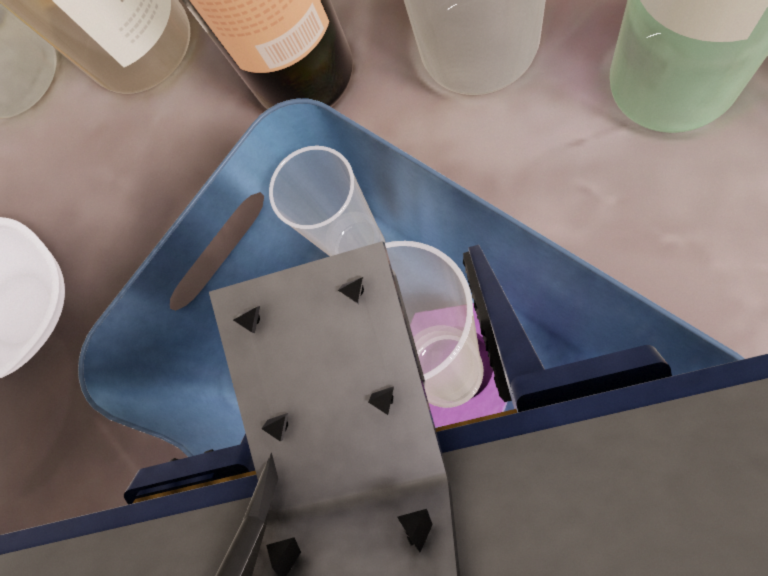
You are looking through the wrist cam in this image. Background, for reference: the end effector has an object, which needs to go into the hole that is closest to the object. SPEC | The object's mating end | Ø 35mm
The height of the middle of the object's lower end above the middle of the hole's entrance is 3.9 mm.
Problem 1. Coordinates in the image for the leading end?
(446, 371)

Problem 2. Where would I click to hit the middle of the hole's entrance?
(455, 363)

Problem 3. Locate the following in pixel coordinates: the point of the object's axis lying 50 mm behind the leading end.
(428, 348)

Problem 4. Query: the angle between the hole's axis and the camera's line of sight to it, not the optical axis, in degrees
8.3°

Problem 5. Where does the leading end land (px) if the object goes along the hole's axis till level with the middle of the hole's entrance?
(447, 371)

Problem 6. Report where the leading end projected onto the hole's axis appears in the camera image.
(454, 362)

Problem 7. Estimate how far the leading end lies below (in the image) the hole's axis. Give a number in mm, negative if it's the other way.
4

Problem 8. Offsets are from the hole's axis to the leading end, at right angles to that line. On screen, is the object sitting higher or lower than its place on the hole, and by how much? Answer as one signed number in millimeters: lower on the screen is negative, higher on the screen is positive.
-4 mm

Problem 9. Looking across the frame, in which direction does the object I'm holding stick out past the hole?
To the left.

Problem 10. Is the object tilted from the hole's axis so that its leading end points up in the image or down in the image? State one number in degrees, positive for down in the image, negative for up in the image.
4.2

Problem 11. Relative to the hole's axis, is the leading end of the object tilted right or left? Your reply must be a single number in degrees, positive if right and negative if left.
2.3

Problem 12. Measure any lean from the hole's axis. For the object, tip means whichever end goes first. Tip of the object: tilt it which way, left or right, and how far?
2.3° to the left

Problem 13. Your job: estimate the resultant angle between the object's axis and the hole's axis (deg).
4.8°
